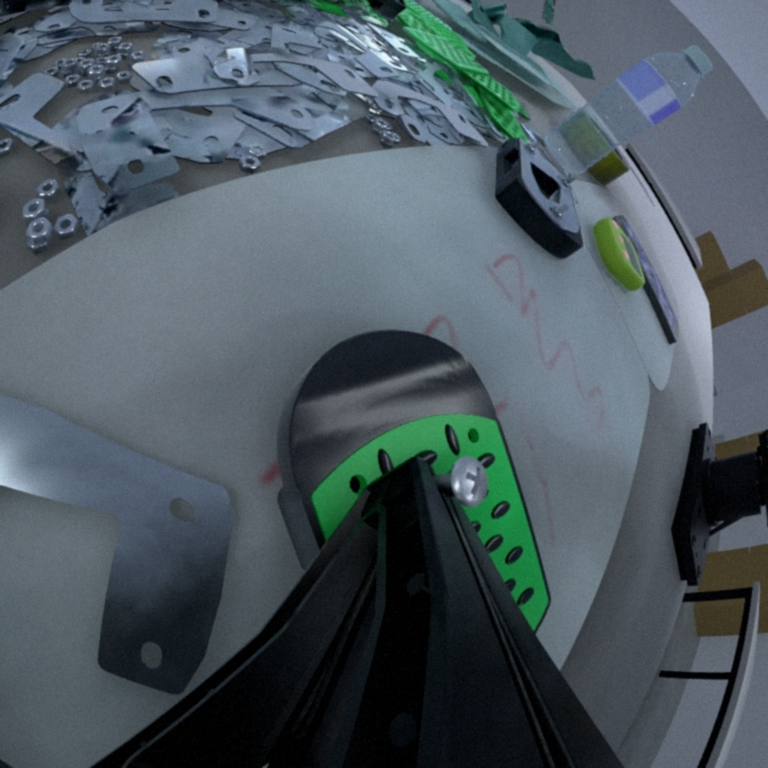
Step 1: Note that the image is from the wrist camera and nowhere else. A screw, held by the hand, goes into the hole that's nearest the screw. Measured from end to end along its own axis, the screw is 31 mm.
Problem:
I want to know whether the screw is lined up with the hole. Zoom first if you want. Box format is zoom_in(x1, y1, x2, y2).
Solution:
zoom_in(290, 420, 460, 590)
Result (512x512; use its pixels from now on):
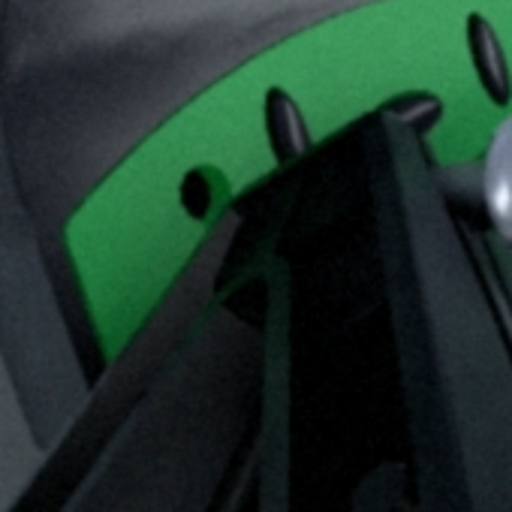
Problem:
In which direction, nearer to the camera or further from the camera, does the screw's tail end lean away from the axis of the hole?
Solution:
further
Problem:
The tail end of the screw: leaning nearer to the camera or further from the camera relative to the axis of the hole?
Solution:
further
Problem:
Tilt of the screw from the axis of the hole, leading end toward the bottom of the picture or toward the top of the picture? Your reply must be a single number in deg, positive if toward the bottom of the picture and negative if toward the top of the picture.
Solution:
1
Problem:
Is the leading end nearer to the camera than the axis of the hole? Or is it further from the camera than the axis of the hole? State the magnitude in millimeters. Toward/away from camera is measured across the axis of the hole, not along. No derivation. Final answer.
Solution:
further, 0.3 mm
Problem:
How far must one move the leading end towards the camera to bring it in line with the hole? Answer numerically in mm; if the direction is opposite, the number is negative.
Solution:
0.3
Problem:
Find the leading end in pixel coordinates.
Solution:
(227, 227)
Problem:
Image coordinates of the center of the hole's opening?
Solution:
(206, 193)
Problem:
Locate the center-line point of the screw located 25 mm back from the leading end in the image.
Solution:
(478, 195)
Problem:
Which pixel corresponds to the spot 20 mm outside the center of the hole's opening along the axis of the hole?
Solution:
(369, 171)
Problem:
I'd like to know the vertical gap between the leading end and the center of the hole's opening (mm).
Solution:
2.1 mm
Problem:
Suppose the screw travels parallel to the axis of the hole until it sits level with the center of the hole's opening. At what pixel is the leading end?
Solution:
(212, 228)
